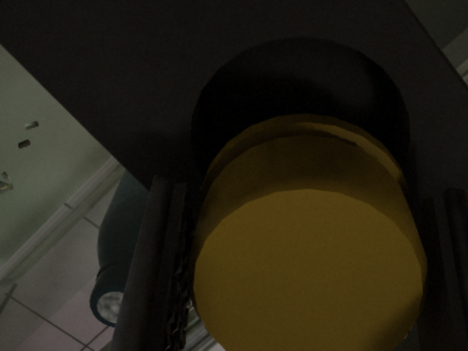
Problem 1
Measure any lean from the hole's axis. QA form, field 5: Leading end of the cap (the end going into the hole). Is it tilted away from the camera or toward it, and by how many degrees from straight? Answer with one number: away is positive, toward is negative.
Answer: 5°
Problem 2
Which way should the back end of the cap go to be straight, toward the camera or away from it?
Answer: Away from the camera, by 5°.
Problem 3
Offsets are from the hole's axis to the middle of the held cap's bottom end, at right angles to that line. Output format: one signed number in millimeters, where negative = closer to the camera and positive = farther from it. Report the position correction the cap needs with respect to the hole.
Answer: -14.6
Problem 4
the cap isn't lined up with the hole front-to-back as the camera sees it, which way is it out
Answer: back, away from the camera
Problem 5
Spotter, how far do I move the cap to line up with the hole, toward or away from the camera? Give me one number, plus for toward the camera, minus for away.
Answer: +14.6 mm
